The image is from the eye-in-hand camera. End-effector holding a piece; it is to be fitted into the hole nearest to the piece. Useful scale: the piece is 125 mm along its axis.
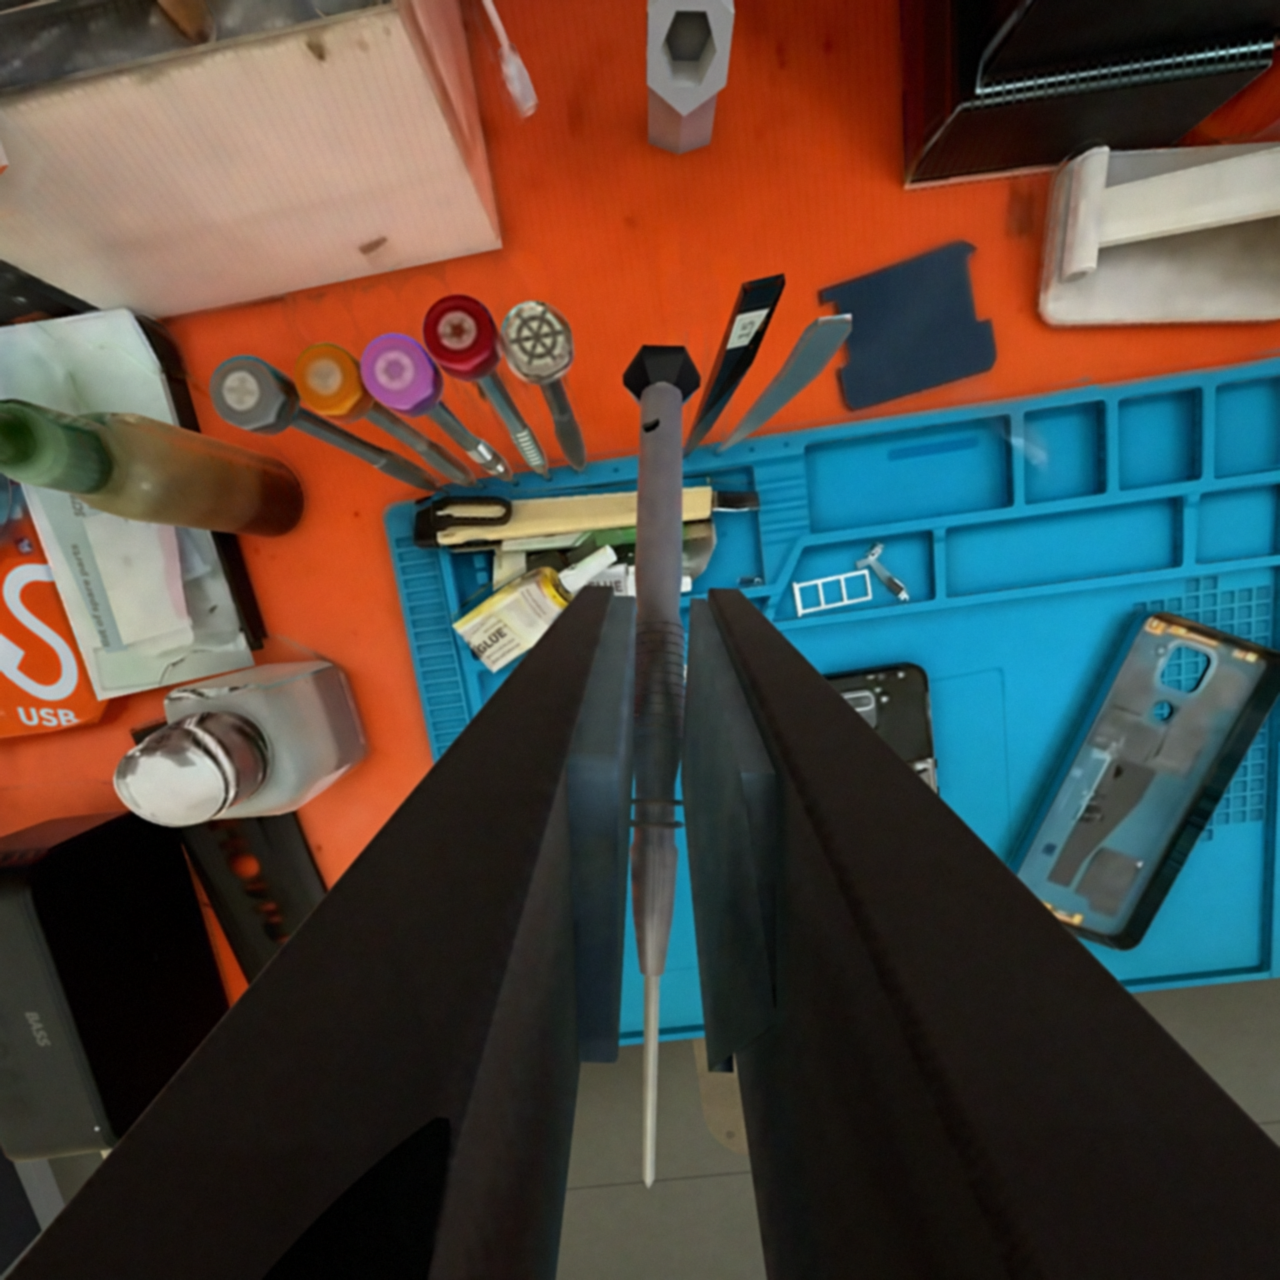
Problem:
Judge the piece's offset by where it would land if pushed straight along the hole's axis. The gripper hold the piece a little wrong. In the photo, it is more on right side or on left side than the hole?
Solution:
Left side
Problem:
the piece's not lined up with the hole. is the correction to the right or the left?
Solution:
to the right
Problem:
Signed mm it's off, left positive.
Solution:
6.9 mm
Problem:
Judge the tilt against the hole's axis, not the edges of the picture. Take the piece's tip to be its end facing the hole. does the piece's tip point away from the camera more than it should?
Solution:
no
